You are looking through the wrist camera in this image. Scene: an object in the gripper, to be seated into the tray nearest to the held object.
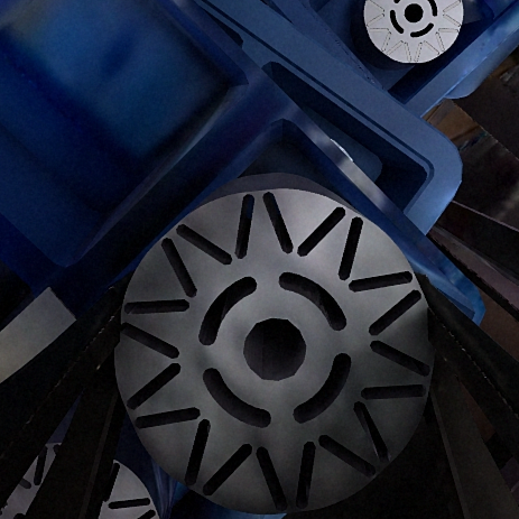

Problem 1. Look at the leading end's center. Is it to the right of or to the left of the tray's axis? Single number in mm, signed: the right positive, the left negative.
-5
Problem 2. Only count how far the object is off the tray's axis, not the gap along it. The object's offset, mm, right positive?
-5 mm
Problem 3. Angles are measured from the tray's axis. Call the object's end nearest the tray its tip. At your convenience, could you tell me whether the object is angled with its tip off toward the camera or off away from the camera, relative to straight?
Away
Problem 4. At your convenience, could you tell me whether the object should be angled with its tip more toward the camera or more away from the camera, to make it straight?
Toward
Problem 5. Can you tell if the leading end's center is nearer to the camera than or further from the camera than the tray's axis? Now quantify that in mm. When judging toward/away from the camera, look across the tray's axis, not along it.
Nearer, 15 mm
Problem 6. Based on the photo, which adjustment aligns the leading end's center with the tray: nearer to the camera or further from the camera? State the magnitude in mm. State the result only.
Further, 15 mm
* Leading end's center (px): (272, 278)
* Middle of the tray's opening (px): (289, 306)
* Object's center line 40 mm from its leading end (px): (274, 347)
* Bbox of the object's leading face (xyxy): [167, 173, 376, 385]
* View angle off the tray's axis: 30 degrees
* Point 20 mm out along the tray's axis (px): (294, 342)
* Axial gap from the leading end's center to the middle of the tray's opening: 7 mm
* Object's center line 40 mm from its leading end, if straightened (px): (277, 360)
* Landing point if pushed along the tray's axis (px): (272, 269)
